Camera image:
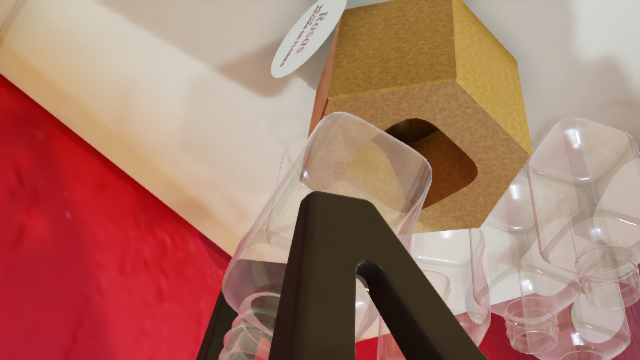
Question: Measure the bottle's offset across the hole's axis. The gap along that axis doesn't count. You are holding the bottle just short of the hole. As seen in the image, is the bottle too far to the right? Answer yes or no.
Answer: No
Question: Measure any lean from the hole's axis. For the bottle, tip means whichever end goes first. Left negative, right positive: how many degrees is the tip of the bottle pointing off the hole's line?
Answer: 14.1°
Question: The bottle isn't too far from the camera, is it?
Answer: No, it isn't.
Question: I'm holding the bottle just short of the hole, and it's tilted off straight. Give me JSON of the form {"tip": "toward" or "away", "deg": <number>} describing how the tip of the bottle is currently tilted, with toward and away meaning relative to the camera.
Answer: {"tip": "away", "deg": 6.3}
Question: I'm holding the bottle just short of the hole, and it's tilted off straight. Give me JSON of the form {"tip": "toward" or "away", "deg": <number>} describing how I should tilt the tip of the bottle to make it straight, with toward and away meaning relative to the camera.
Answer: {"tip": "toward", "deg": 6.3}
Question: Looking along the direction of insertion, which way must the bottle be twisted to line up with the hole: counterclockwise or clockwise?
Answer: clockwise
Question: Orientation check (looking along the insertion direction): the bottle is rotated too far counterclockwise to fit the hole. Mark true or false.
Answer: True
